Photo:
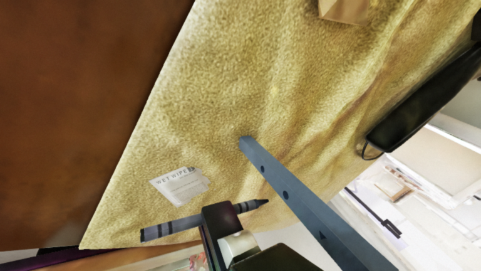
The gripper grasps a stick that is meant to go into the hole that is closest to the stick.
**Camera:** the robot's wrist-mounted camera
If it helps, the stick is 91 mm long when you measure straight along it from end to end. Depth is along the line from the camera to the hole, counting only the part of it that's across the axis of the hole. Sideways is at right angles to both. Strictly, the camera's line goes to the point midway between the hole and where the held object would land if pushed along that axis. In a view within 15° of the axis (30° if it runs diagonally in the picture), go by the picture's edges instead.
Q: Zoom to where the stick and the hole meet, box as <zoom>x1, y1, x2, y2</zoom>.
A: <zoom>210, 150, 310, 250</zoom>
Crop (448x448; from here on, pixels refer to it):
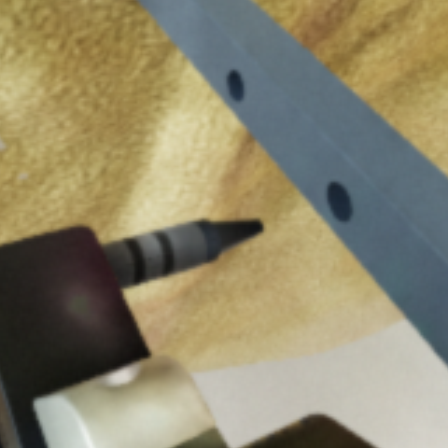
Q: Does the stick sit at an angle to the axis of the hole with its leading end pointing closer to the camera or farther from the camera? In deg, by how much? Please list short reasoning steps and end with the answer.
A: Leading end at [261, 225]
30 mm back along its center line: [119, 265]
If it were straight, that would be at [111, 269]
The difference has a component of 7.4 px closer to the camera
At about 1.79 px/mm, that's 7.4 / 1.79 = 4.1 mm
Its back end leans asin(4.1 / 30) = 8° that way, so its leading end points farther from the camera
=> farther, 8°
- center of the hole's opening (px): [339, 201]
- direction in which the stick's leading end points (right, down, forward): [0.86, -0.03, 0.50]
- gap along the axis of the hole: 18.1 mm
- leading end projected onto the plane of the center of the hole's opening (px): [339, 202]
